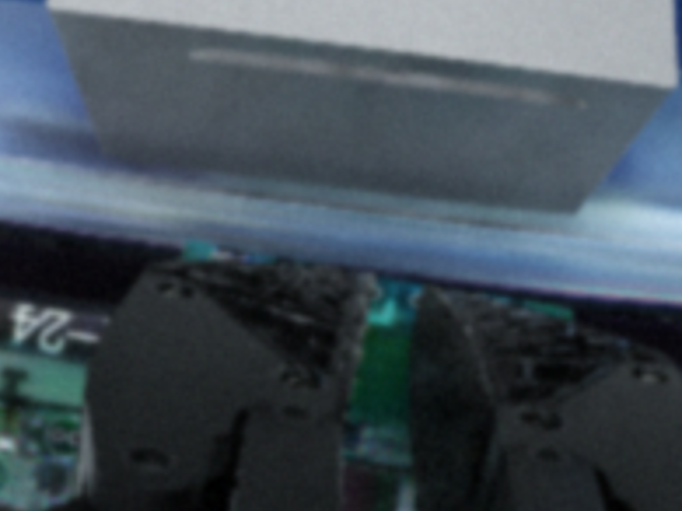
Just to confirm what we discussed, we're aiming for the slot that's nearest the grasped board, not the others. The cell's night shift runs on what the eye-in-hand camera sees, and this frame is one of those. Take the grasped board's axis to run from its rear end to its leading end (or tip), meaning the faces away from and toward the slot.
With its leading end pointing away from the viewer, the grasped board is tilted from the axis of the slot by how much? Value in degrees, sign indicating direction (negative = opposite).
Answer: 1

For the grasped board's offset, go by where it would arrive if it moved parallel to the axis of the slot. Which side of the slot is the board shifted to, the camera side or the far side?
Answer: The far side, 14.7 mm.

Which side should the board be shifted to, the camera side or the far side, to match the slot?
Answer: The camera side, 14.7 mm.

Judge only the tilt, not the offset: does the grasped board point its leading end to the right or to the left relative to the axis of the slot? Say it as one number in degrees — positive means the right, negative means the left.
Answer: 4

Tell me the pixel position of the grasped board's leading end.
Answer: (380,276)

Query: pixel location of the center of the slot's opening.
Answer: (391,76)

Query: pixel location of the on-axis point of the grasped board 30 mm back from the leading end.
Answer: (349,452)

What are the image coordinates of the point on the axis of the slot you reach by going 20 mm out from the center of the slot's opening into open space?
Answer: (379,189)

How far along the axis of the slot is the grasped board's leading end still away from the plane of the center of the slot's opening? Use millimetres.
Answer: 29.8 mm

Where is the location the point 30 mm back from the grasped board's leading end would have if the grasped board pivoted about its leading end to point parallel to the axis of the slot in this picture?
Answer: (361,454)

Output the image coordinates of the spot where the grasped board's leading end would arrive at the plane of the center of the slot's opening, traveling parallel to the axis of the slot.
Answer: (396,114)
